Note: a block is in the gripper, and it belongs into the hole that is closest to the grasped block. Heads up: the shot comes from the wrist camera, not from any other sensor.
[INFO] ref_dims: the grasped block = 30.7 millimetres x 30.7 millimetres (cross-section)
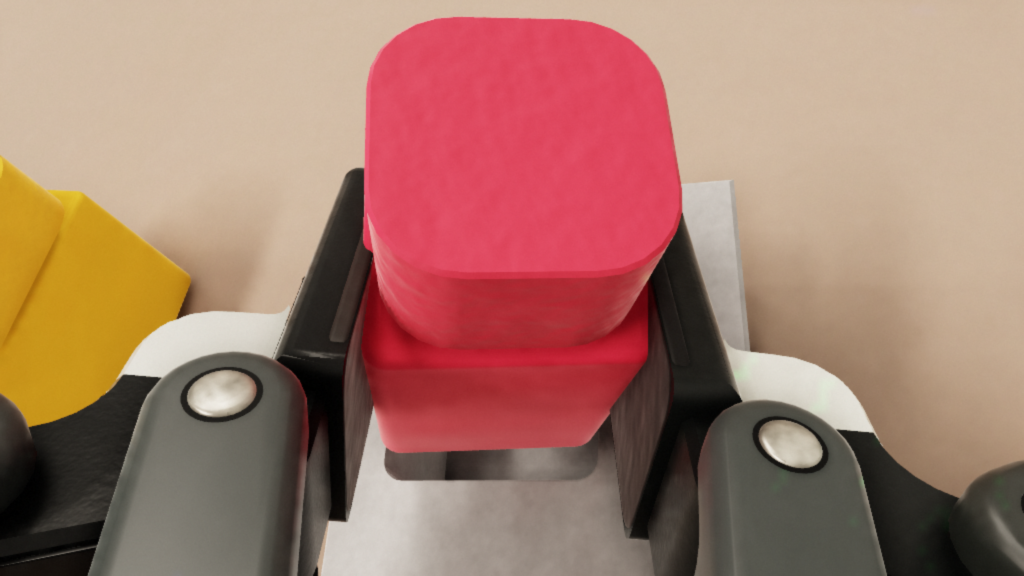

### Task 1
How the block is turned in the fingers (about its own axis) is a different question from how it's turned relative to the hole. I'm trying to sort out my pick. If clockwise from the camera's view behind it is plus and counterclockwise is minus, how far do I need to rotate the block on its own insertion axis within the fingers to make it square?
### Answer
7°
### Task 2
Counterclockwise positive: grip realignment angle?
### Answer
-7°
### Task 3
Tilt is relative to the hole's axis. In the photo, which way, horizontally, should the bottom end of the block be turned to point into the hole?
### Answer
Right
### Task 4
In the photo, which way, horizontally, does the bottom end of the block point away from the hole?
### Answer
Left
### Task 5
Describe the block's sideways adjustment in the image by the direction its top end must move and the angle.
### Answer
Left, 18°
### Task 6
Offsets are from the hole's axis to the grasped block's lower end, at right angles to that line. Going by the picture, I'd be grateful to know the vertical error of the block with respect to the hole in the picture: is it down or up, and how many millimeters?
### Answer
Up, 1.5 mm
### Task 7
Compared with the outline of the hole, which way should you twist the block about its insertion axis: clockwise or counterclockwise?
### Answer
Twist it clockwise.
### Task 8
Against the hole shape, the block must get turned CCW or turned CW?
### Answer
CW
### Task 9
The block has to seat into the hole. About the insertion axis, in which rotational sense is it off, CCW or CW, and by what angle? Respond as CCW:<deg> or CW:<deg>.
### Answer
CCW:6
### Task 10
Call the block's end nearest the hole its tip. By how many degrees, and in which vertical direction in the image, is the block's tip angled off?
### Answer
4° up
